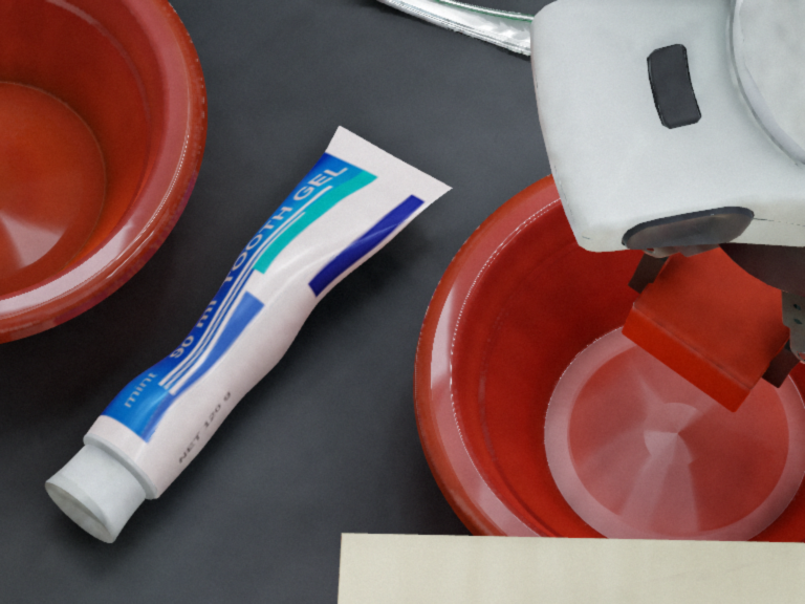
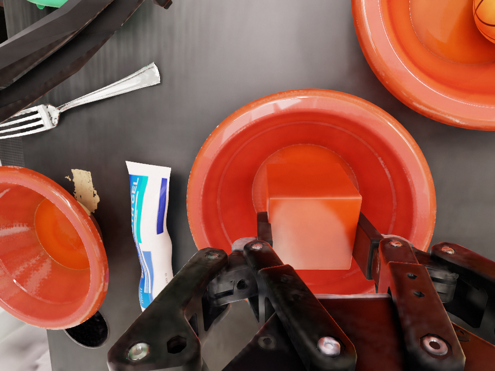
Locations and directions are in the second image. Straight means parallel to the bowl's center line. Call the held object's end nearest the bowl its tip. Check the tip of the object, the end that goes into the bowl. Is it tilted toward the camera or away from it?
Toward the camera

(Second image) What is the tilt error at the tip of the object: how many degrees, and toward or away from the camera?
9° toward the camera

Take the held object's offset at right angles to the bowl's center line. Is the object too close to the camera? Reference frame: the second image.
Yes.

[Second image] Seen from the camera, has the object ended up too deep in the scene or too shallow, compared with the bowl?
Too shallow

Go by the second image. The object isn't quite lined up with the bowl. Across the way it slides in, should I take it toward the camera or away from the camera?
away

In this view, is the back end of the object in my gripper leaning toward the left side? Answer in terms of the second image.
No

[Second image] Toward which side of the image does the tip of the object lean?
Left

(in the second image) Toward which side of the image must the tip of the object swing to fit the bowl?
Right
